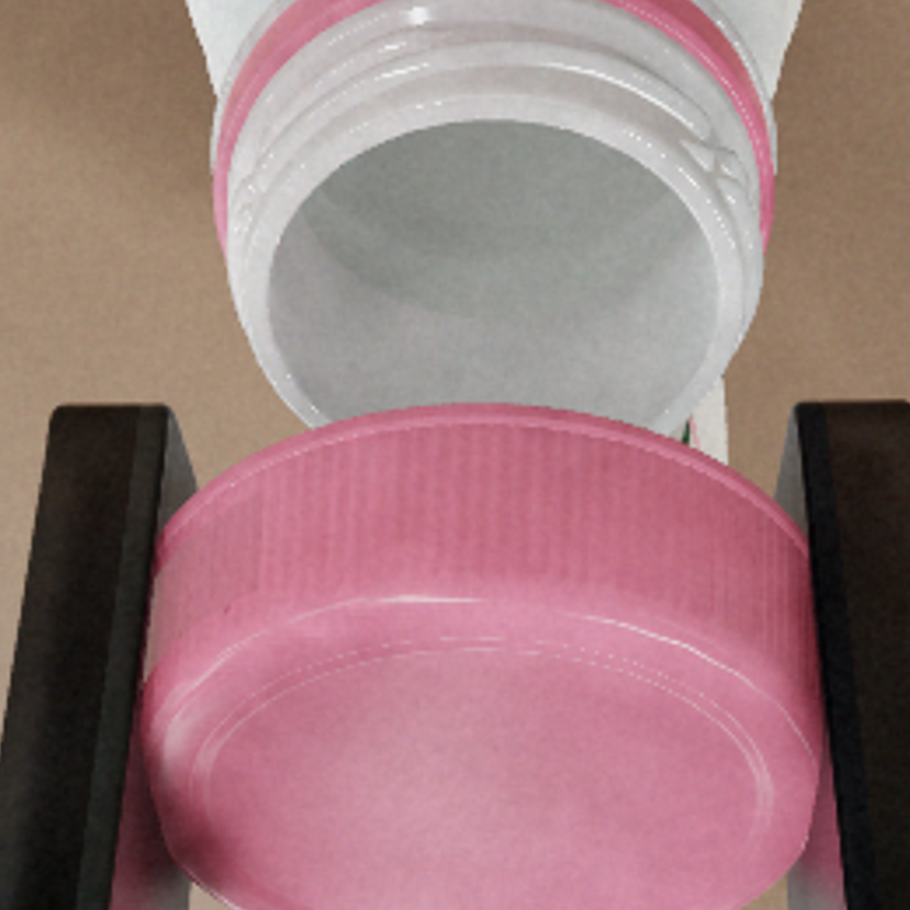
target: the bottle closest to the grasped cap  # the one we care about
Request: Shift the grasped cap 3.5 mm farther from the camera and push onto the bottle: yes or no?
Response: No. That move goes the wrong way. Tilt the grasped cap's back end 5 deg closer to the camera, pivoting on its leading end. Shift the grasped cap 3.5 mm closer to the camera. Then guide it straight on.
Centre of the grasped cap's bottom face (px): [483, 639]
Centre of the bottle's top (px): [493, 311]
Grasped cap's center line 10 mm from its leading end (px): [481, 783]
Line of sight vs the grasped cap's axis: 53 deg
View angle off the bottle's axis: 39 deg
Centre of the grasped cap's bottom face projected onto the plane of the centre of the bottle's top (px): [486, 351]
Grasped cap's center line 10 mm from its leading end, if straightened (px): [482, 774]
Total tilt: 5 deg
